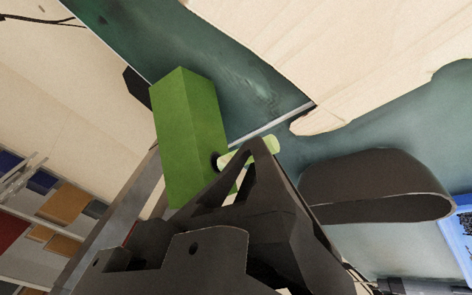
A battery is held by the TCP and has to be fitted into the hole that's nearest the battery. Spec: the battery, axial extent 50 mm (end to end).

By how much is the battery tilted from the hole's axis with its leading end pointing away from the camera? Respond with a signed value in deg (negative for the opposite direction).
-0.9
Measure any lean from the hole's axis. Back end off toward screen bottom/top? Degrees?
Toward screen top, 6.4°
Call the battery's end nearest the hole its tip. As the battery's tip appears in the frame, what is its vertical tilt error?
Tip tilted down
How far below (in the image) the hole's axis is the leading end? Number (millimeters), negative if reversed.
3.0
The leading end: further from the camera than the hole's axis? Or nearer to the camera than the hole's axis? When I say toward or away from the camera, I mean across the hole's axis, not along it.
nearer
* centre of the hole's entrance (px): (217, 162)
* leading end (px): (221, 165)
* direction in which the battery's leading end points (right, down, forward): [-0.80, 0.37, 0.48]
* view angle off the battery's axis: 55.1°
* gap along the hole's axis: 7.3 mm
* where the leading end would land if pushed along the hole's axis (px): (214, 167)
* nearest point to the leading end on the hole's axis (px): (224, 161)
